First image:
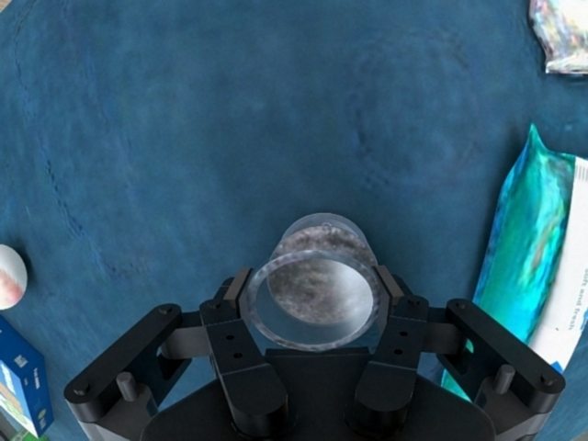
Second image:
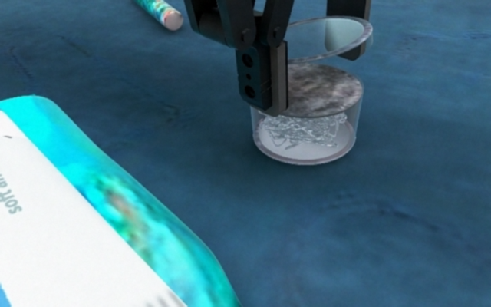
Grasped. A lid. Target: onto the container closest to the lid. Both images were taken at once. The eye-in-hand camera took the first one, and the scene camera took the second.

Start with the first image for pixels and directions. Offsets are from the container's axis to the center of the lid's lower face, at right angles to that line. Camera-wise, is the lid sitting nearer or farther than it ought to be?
farther
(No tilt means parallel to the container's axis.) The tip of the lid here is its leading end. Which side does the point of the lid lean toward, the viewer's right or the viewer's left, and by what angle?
The viewer's left, 4°
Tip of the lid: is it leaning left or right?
Left.
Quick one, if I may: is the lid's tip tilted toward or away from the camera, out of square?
Toward
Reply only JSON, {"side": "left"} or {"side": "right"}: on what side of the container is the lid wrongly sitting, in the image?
{"side": "left"}
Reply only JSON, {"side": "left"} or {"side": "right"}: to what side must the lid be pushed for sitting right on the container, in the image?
{"side": "right"}
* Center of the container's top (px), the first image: (322, 278)
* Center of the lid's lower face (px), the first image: (313, 299)
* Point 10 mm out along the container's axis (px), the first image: (322, 288)
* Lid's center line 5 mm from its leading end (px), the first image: (313, 306)
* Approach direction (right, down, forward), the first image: [0.11, -0.27, 0.96]
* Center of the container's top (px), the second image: (305, 87)
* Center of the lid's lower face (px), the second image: (309, 48)
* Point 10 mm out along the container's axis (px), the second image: (306, 69)
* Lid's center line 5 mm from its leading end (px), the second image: (308, 39)
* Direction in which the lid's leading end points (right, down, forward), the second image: [0.22, 0.84, 0.50]
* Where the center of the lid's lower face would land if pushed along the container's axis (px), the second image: (308, 84)
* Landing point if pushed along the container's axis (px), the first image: (315, 280)
